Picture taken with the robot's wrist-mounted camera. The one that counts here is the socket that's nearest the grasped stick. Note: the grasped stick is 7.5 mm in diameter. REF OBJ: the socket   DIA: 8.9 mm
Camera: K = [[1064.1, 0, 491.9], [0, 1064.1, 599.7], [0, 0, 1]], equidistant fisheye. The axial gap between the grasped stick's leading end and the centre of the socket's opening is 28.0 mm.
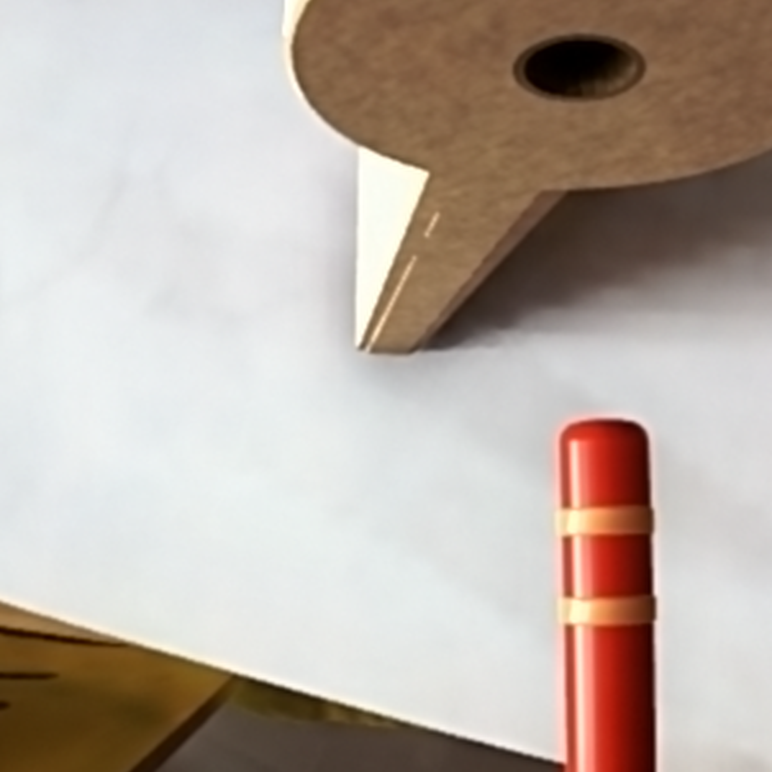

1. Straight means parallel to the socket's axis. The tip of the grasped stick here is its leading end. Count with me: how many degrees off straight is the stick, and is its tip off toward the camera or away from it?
6 degrees, toward the camera.

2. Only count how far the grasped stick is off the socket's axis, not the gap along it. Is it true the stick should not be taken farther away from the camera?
Yes

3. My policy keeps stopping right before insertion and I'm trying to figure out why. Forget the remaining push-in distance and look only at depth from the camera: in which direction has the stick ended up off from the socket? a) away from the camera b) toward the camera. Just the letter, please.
a
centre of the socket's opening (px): [579, 69]
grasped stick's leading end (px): [603, 422]
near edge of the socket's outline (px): [577, 39]
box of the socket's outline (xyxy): [522, 39, 635, 97]
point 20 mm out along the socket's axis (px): [590, 298]
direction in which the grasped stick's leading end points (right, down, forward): [-0.03, -1.00, -0.04]
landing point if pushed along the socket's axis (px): [588, 108]
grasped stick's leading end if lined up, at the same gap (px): [595, 402]
